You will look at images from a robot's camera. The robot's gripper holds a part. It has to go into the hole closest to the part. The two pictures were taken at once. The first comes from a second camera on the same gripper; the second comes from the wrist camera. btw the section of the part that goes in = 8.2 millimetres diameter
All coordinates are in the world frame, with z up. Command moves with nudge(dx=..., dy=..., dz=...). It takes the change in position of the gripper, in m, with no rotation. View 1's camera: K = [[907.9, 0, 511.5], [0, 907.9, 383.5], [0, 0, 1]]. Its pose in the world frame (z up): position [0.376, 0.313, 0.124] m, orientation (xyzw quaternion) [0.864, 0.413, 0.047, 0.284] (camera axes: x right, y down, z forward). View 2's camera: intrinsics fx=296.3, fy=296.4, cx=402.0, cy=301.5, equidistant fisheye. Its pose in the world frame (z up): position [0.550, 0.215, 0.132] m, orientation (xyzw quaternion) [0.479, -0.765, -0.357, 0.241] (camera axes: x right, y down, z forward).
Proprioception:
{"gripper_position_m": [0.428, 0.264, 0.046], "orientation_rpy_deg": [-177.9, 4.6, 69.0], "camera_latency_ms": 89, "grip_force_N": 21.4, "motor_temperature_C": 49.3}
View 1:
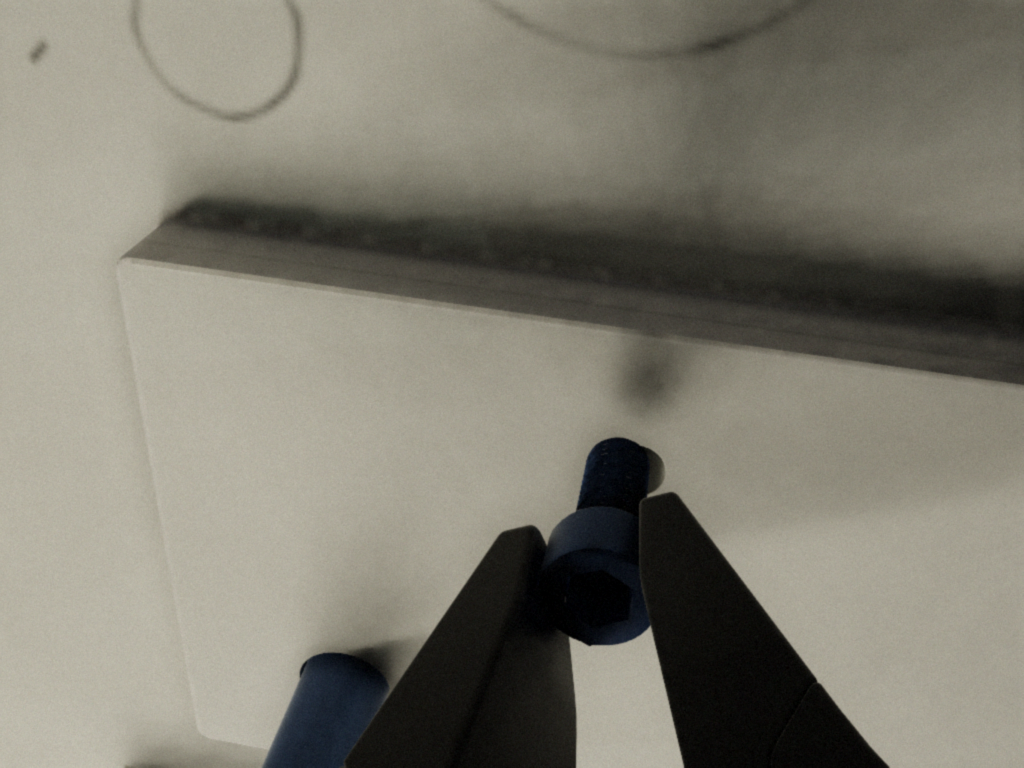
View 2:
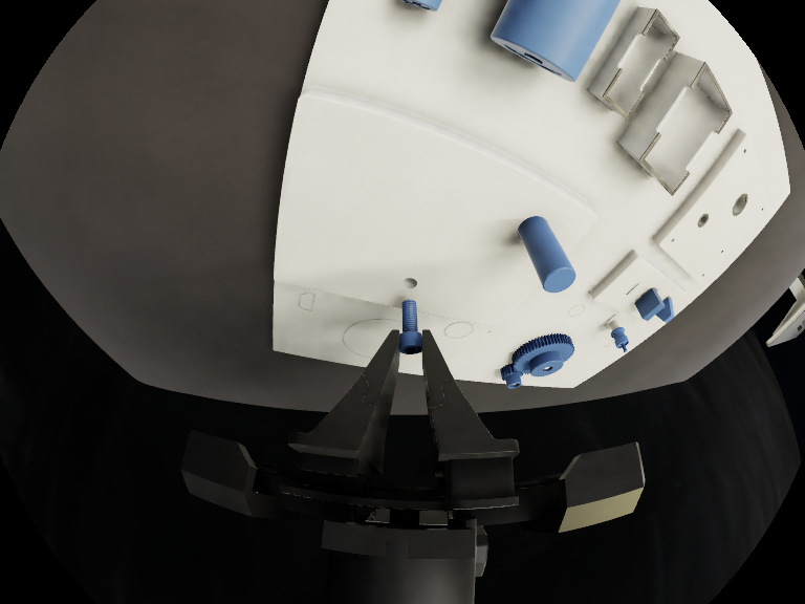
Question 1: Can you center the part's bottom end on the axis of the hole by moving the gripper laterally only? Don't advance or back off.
nudge(dx=0.007, dy=-0.003, dz=0.000)

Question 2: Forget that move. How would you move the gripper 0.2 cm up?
nudge(dx=0.000, dy=0.000, dz=0.002)
